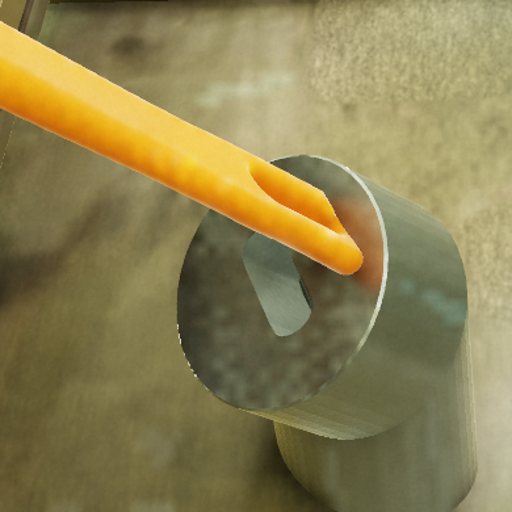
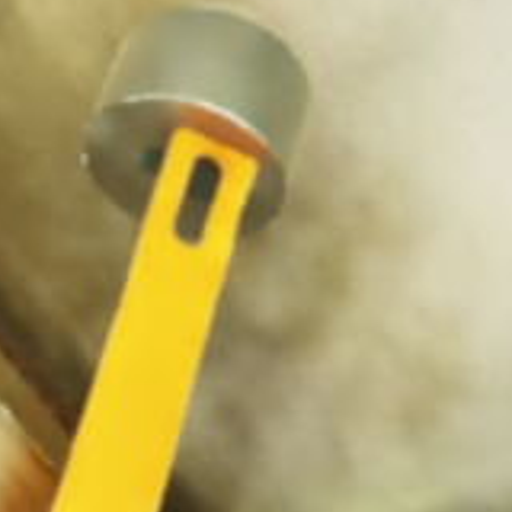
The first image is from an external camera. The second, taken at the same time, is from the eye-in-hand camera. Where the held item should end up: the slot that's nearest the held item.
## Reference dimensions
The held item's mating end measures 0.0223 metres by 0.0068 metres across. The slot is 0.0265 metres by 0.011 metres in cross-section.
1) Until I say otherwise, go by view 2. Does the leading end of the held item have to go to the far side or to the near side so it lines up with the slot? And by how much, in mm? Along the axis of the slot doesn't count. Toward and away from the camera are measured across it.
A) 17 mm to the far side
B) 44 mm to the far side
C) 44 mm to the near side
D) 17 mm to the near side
A
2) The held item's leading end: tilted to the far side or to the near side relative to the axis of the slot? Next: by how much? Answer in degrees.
0.7 degrees to the far side
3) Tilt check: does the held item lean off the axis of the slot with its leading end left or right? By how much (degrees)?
0.8 degrees left
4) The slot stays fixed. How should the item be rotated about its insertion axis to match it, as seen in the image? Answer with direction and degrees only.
clockwise 5.5 degrees
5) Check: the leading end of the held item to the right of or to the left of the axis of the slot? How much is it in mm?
6 mm right
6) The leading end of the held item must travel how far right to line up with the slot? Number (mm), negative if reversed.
-6
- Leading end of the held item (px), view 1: [336, 235]
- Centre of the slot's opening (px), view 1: [276, 280]
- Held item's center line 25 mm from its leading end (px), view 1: [263, 200]
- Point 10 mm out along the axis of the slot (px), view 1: [246, 268]
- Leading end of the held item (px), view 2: [216, 146]
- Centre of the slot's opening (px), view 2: [182, 176]
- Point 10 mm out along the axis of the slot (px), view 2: [172, 206]
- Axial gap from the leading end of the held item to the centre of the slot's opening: 1 mm
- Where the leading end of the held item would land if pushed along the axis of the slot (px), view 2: [217, 143]
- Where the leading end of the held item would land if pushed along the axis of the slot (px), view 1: [339, 236]
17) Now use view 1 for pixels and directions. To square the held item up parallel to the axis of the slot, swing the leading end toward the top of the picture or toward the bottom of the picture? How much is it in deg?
0.4 degrees up
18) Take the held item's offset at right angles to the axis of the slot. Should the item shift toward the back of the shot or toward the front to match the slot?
Toward the back
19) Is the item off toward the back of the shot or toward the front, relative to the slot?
Toward the front
